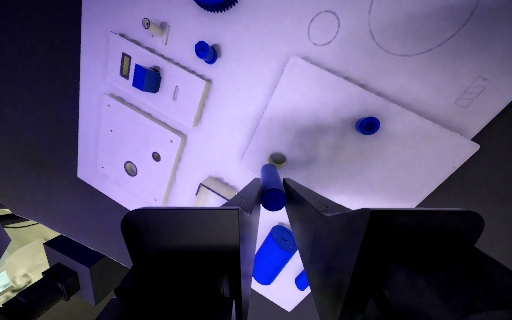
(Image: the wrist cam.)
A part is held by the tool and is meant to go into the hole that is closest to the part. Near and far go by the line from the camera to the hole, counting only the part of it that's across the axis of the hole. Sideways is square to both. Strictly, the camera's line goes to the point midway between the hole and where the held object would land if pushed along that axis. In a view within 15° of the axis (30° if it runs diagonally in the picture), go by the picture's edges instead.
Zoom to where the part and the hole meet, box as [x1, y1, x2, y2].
[220, 140, 320, 240]
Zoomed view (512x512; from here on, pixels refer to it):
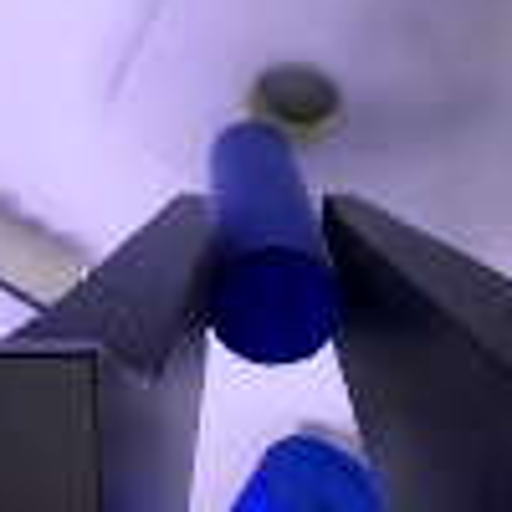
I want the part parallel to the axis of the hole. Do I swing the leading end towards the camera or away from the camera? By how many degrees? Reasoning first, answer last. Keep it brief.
Leading end at (251, 162)
30 mm back along its center line: (263, 236)
If it were straight, that would be at (217, 233)
The difference has a component of 14.7 px towards the camera
At about 6.29 px/mm, that's 14.7 / 6.29 = 2.3 mm
Its back end leans asin(2.3 / 30) = 4° that way, so its leading end points away from the camera
Answer: Towards, 4°
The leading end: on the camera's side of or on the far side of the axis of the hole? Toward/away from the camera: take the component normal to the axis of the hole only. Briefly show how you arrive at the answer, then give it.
Leading end at (251, 162), hole at (292, 105)
Gap along the axis ≈ 8.8 mm
Pushed straight in, it lands at (259, 146)
Its miss has a component of 50.9 px away from the camera
Scale that way ≈ 5.07 px/mm
Offset = 50.9 / 5.07 = 10.0 mm
Answer: Far side
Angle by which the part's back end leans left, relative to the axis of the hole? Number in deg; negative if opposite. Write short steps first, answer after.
Leading end at (251, 162)
30 mm back along its center line: (263, 236)
If it were straight, that would be at (217, 233)
The difference has a component of 42.7 px right
At about 7.09 px/mm, that's 42.7 / 7.09 = 6.0 mm
Its back end leans asin(6.0 / 30) = 12° that way, so its leading end points left
Answer: -12
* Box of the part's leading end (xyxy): [206, 119, 296, 203]
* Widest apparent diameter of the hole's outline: 92 px
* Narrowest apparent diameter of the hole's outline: 86 px
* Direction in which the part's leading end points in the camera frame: [0.03, -0.28, 0.96]
